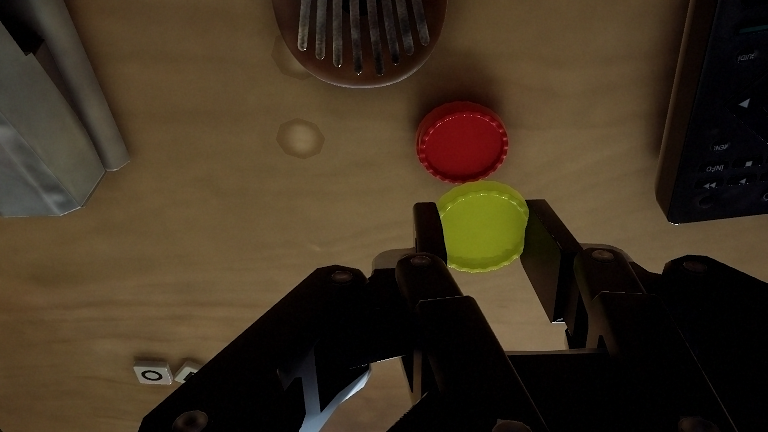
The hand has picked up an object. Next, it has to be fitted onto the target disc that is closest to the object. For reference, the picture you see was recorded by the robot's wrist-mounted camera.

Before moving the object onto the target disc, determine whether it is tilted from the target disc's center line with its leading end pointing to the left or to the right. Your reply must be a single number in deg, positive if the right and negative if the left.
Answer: -2

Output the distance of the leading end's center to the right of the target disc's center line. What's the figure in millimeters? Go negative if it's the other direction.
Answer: 1
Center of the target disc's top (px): (463, 149)
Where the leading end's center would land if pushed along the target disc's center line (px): (466, 157)
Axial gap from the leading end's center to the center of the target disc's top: 35 mm
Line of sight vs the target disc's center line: 36 degrees
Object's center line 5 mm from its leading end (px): (480, 232)

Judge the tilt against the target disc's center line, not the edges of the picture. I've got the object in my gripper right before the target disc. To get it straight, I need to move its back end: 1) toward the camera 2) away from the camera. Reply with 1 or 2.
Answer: 2

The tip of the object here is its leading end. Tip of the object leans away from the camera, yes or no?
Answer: Yes
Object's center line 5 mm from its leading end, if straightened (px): (480, 233)

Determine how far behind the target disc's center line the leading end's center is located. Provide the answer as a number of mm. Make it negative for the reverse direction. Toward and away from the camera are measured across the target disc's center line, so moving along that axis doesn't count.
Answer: 4

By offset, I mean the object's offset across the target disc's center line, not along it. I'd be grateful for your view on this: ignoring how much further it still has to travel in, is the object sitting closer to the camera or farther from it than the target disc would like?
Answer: farther
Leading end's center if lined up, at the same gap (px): (474, 214)
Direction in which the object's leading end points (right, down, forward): [-0.01, -0.58, 0.82]
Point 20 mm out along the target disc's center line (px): (469, 184)
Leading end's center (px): (478, 222)
